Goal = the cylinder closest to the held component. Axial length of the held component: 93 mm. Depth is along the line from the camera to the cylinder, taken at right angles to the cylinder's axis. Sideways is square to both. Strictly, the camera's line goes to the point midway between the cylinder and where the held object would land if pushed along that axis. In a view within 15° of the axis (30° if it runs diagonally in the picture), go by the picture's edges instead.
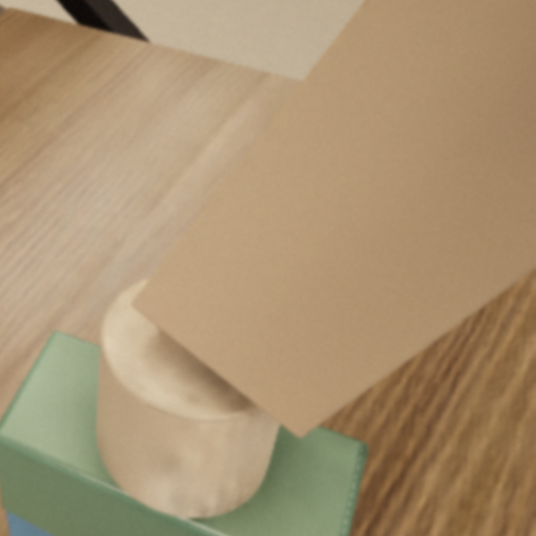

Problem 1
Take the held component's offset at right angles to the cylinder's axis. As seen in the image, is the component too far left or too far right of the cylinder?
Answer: Too far right
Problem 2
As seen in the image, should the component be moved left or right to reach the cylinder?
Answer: Left
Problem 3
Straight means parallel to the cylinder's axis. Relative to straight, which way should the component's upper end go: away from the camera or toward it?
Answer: Its upper end should go away from the camera.
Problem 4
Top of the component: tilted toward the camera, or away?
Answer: Toward
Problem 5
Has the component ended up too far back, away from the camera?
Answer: No
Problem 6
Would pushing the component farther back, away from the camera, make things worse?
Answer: No
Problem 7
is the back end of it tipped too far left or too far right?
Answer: right
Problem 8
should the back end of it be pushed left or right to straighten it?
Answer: left
